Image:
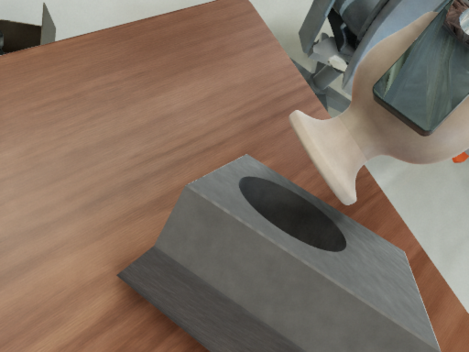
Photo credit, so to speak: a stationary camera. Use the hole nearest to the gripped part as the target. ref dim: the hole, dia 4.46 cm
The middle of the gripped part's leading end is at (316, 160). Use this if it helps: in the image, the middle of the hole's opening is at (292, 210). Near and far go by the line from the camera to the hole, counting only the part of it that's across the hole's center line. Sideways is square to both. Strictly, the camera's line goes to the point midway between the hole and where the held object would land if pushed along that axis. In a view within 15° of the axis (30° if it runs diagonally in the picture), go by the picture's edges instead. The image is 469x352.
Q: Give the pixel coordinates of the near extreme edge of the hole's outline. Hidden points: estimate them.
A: (281, 229)
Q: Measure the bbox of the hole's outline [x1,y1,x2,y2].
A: [238, 176, 346, 251]
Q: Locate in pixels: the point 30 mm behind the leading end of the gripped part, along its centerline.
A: (388, 116)
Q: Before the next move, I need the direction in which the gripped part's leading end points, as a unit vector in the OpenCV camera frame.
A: [-0.80, 0.53, 0.28]
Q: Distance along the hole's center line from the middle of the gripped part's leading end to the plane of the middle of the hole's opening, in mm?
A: 18 mm
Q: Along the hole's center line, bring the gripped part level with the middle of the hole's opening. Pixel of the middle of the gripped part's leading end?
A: (292, 198)
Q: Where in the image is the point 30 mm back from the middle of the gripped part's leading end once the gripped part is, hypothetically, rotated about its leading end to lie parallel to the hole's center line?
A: (361, 90)
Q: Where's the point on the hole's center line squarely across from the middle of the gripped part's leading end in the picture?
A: (319, 169)
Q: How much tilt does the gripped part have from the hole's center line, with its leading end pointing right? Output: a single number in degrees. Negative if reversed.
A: -25.6
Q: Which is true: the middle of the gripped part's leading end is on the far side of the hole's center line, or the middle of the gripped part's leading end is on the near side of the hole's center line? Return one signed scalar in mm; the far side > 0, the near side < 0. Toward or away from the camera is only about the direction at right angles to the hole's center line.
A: 13
